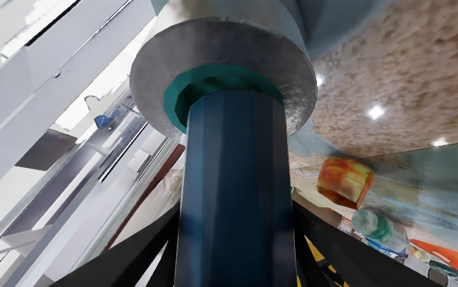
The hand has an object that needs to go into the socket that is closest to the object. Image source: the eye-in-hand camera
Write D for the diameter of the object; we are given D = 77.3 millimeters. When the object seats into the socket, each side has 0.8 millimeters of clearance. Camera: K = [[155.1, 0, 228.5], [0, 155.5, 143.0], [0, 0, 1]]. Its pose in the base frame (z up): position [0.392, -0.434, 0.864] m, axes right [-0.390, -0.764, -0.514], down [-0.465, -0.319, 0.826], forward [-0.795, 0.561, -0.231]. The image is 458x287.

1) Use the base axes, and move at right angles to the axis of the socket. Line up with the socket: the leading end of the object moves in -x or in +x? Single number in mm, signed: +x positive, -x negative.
4.6
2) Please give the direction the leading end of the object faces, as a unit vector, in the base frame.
[0.07, 0.51, -0.86]
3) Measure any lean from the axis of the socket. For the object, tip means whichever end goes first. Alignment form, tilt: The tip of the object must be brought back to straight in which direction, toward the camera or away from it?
The tip must be brought back 4° away from the camera.
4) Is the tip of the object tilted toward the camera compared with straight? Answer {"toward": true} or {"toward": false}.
{"toward": true}
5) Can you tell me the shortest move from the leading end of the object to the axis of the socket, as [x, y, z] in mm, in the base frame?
[4.6, 8.1, 5.0]
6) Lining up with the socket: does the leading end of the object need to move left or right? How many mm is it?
Left, 10.6 mm
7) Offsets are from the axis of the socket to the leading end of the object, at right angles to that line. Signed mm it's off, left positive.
-10.6 mm
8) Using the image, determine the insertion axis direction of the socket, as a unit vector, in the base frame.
[0.00, 0.53, -0.85]
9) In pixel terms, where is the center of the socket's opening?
(223, 117)
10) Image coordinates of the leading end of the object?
(236, 122)
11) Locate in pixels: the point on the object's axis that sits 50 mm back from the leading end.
(235, 184)
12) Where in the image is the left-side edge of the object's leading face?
(188, 120)
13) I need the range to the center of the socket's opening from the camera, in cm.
13.2 cm
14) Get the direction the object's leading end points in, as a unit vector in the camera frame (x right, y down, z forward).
[0.03, -0.90, 0.43]
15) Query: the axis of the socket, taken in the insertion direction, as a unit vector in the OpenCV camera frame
[0.03, -0.87, 0.49]
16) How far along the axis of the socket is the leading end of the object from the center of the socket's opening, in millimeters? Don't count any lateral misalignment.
4.2 mm
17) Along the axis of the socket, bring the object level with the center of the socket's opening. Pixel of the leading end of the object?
(236, 118)
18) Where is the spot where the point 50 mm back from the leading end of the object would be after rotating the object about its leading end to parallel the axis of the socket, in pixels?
(235, 182)
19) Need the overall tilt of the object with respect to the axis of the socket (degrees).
4°
